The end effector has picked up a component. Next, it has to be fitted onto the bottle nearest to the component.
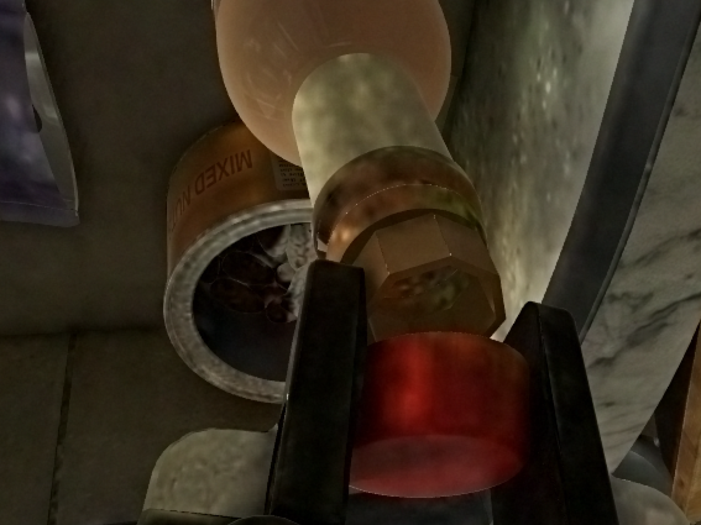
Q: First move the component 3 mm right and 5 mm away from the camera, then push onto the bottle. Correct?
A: Not yet. That move goes the wrong way. Swing the component's tail end 15.9° right and 11.1° toward the camera, pivoting on its leading end. Shift the component 3 mm right and 5 mm toward the camera. Then slide it straight on.
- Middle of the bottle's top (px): (435, 318)
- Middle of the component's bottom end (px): (433, 377)
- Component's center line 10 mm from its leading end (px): (434, 445)
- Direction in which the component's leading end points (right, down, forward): [-0.03, -0.85, 0.52]
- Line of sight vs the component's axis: 61.5°
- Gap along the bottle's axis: 5 mm
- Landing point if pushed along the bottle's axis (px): (424, 351)
